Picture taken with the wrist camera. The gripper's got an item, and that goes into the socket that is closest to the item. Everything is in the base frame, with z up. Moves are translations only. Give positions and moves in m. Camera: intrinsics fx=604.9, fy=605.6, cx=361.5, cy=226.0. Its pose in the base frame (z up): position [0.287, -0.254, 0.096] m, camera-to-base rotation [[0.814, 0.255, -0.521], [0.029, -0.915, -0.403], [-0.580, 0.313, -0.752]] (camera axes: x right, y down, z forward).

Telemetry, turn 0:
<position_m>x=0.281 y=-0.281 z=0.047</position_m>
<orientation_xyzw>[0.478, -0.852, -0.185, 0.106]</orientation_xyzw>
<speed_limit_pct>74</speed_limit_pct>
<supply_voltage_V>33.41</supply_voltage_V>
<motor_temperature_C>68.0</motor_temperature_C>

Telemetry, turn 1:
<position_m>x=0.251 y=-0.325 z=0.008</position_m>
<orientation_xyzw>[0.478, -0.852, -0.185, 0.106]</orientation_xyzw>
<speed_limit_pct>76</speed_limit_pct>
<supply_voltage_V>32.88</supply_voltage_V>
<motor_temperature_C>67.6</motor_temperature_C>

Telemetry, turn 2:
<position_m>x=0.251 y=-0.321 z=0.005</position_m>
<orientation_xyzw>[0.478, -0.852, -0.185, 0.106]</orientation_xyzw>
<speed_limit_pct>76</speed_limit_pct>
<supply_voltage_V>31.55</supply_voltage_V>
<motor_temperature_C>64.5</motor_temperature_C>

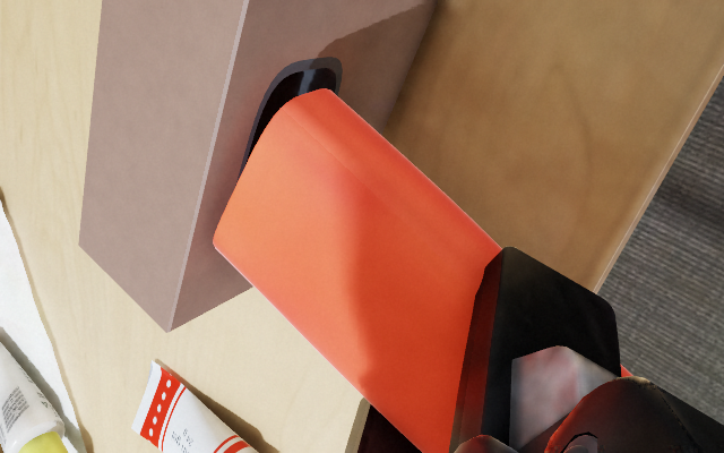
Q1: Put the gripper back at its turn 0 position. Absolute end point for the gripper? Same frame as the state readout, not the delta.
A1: x=0.281 y=-0.281 z=0.047
